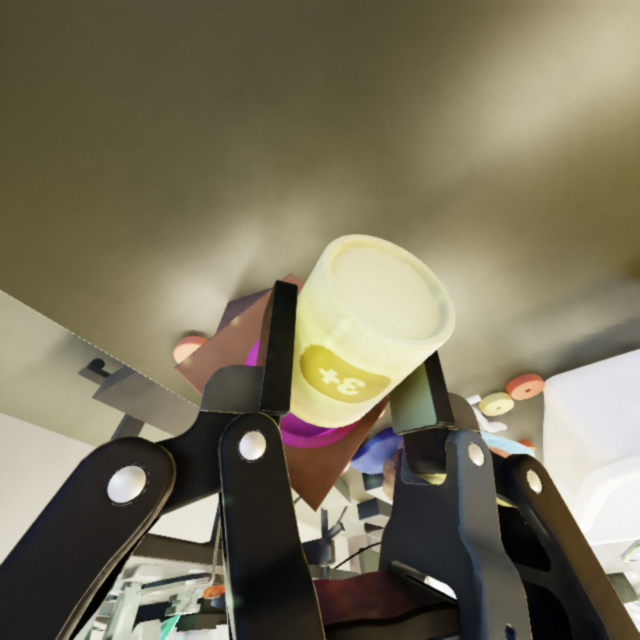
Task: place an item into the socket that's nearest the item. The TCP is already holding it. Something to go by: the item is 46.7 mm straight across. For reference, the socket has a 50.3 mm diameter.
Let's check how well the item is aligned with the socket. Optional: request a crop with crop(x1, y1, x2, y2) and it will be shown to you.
crop(180, 190, 470, 480)
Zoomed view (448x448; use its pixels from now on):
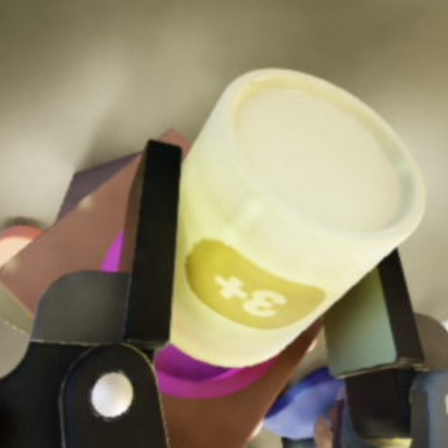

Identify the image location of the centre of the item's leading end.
[224, 271]

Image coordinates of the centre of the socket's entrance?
[200, 287]

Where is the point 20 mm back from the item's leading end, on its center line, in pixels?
[256, 232]

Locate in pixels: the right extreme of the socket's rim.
[281, 290]

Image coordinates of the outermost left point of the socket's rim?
[112, 283]

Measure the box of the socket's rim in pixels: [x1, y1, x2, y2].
[112, 209, 281, 381]

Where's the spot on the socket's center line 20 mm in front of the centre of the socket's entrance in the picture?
[211, 269]

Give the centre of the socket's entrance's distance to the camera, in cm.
11.9 cm

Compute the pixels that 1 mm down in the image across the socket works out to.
3.4

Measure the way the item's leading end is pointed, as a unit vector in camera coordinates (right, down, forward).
[-0.33, 0.57, 0.75]

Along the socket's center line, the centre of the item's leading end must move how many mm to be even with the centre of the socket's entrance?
17.2 mm

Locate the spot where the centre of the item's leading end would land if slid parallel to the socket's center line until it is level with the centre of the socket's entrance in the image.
[213, 287]

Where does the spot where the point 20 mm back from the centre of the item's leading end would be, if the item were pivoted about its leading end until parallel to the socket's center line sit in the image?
[242, 247]

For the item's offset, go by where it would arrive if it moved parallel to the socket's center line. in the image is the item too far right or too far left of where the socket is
too far right

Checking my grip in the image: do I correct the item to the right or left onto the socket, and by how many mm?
Left, 4.0 mm

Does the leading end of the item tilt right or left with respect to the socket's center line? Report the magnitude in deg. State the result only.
9.6° left

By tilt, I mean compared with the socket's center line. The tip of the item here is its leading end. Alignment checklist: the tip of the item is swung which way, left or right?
left

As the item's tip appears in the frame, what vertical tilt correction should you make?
Tip tilted up

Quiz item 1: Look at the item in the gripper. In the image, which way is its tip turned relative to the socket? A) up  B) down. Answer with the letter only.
B
